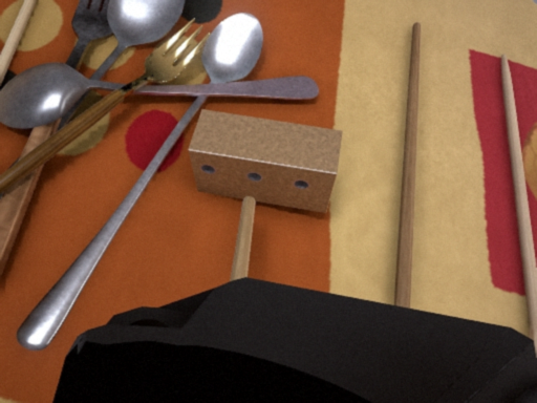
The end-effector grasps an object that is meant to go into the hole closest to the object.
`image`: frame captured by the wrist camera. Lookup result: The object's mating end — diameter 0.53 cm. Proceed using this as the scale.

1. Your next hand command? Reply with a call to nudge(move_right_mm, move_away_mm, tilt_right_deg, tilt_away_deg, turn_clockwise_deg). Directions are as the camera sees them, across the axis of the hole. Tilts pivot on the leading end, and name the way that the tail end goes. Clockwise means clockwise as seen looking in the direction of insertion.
nudge(-0.2, 4.7, -4, 17, 0)
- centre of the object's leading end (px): (249, 199)
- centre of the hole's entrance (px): (254, 176)
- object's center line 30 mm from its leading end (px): (241, 256)
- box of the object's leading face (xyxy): [243, 194, 255, 204]
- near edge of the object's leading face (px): (250, 195)
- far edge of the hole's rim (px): (253, 180)
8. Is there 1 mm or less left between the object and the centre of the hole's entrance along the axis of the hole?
no
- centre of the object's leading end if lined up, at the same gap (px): (247, 204)
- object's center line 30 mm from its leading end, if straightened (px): (233, 267)
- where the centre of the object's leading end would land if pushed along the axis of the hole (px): (256, 171)
